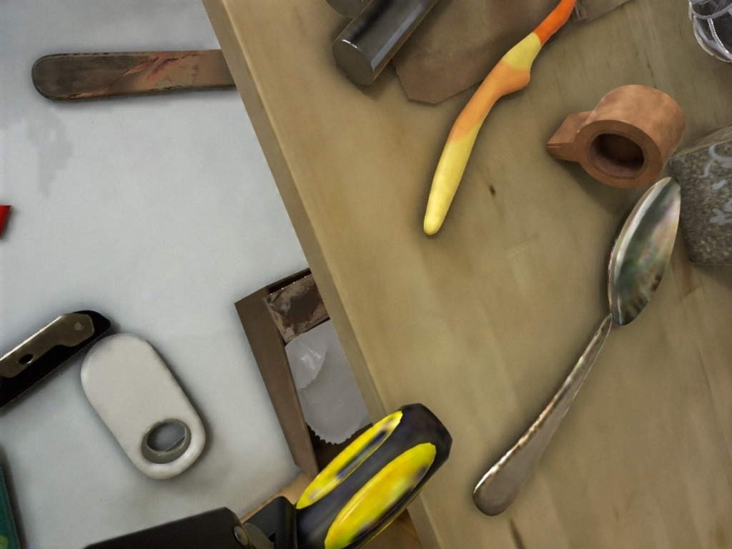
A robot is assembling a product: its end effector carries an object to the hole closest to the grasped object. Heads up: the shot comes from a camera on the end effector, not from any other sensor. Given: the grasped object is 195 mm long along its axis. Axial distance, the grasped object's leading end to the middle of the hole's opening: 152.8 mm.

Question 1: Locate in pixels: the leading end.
(436, 420)
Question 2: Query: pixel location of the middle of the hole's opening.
(615, 155)
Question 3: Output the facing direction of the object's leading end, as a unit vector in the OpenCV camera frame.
[0.75, -0.59, 0.29]
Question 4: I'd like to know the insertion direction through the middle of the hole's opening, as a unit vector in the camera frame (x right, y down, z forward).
[0.60, -0.73, 0.33]
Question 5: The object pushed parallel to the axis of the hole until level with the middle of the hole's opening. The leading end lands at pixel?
(626, 142)
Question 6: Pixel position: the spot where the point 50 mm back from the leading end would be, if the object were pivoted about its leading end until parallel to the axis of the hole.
(350, 546)
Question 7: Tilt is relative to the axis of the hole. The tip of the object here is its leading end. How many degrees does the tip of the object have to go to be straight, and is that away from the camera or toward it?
2°, toward the camera
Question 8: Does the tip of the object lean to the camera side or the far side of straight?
It leans to the far side, by 2°.
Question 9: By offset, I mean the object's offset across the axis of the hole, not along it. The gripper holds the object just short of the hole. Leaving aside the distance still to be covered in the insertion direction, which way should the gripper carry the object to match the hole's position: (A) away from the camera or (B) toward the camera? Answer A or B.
A
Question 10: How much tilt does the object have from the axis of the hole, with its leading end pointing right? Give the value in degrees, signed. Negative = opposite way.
12
